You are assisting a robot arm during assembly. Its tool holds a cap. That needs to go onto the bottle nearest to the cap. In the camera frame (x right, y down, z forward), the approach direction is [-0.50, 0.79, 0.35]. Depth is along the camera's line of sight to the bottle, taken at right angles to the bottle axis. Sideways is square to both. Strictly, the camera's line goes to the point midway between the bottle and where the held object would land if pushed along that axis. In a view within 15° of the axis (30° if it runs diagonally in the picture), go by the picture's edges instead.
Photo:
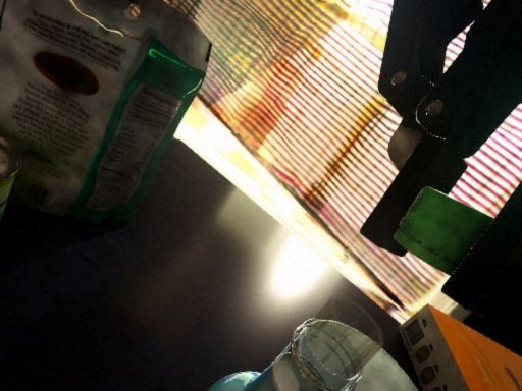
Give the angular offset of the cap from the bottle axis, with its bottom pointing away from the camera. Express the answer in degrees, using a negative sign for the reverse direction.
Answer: -4
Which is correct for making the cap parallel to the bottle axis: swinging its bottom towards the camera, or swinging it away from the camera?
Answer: Away
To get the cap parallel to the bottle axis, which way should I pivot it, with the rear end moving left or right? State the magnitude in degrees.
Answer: Right, 8 deg
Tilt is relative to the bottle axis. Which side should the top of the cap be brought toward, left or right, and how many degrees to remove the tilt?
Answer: Right, 8°
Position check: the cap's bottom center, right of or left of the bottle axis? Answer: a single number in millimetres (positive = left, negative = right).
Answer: -3.8
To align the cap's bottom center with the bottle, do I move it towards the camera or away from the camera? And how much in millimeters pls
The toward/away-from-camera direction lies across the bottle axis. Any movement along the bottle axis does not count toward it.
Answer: Towards, 7.6 mm
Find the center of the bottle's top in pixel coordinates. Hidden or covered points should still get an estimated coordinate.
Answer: (356,320)
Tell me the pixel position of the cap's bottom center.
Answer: (431,258)
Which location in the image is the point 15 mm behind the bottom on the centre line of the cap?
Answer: (459,216)
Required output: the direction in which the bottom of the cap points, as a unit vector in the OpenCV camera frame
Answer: [-0.43, 0.87, 0.22]
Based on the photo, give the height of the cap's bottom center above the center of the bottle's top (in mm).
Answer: 29.0 mm
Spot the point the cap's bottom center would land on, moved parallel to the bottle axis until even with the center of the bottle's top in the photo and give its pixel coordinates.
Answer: (373,321)
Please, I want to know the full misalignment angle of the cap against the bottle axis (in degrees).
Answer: 9 deg
